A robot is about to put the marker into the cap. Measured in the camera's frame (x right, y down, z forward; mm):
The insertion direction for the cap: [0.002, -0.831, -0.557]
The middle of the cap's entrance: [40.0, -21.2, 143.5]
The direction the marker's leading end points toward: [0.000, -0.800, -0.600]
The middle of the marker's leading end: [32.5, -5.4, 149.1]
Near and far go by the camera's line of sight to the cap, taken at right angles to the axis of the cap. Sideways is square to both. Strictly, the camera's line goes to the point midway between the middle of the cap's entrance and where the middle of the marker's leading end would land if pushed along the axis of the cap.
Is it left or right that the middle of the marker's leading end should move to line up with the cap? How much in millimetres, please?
6 mm right
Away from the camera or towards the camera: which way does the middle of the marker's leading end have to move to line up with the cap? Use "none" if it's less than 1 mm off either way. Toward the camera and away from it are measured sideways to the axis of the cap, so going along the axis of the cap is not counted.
away
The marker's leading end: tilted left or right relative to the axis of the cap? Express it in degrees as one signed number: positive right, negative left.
+1
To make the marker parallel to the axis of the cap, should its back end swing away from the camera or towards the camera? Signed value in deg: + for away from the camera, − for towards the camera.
-3
